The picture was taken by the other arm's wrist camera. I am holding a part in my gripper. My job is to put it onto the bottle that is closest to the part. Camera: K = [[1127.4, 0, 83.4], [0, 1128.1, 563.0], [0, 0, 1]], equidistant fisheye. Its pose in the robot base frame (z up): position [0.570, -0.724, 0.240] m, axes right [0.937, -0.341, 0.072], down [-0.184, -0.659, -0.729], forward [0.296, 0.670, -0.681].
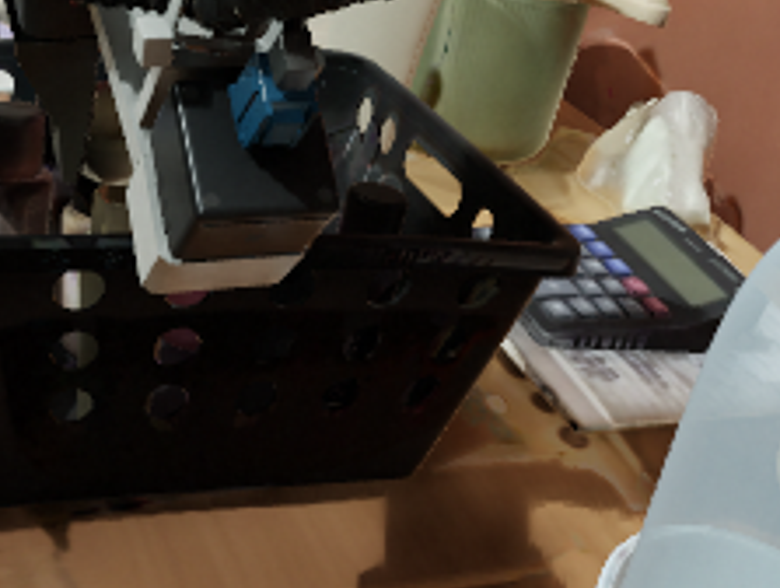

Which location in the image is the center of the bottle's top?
(130, 193)
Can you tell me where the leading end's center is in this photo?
(116, 154)
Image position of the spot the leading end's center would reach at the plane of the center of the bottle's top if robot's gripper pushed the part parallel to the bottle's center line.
(112, 191)
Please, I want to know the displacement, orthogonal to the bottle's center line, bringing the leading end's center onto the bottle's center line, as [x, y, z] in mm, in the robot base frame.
[4.9, -2.6, 0.0]
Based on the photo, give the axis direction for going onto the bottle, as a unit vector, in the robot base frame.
[0.00, 0.00, -1.00]
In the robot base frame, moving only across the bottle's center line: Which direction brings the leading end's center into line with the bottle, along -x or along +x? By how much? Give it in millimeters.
5 mm +x
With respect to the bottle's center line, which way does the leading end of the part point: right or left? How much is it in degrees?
2° left
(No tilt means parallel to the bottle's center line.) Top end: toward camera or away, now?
toward
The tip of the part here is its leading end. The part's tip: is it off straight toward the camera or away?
Away, by 25°.
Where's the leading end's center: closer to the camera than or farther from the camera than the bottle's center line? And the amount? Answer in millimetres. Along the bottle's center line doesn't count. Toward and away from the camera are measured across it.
Can't tell exactly from this view: probably between 8 mm closer and 4 mm farther. I'd look again from closer, or from another side.
